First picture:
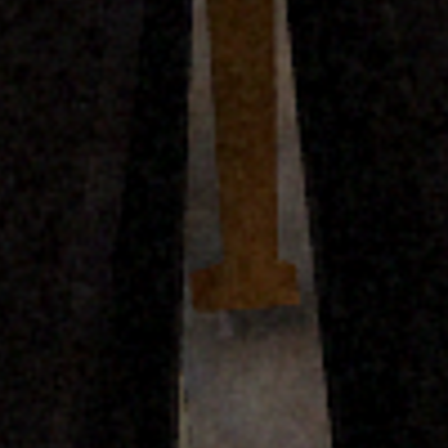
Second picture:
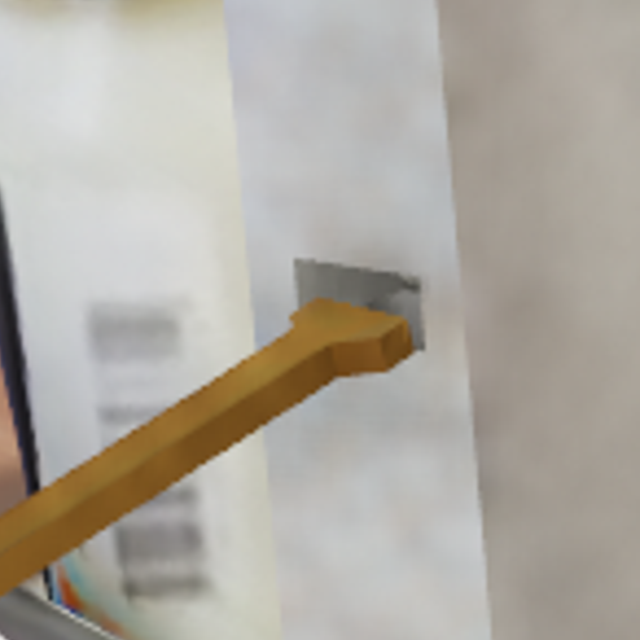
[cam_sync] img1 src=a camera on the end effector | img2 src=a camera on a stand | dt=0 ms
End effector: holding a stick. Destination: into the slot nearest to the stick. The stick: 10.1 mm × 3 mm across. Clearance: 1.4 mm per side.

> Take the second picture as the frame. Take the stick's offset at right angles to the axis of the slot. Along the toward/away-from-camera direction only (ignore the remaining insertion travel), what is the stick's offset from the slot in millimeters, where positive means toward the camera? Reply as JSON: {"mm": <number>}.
{"mm": 3.1}
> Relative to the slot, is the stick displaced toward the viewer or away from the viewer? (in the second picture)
Toward the viewer
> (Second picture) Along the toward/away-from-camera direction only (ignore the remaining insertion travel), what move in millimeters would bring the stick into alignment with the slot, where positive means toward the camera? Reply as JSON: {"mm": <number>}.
{"mm": -3.1}
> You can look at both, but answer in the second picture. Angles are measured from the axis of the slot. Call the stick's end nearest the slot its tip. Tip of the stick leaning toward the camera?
Yes
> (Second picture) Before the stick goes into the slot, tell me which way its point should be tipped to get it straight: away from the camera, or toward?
Away
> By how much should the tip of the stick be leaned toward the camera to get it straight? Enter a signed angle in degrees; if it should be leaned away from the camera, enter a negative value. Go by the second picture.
-10°
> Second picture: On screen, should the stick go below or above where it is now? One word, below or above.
above
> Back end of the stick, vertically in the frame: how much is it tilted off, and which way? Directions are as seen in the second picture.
10°, down
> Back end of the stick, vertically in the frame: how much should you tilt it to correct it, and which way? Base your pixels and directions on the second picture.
10°, up
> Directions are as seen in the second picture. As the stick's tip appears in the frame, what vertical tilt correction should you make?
Tip tilted down
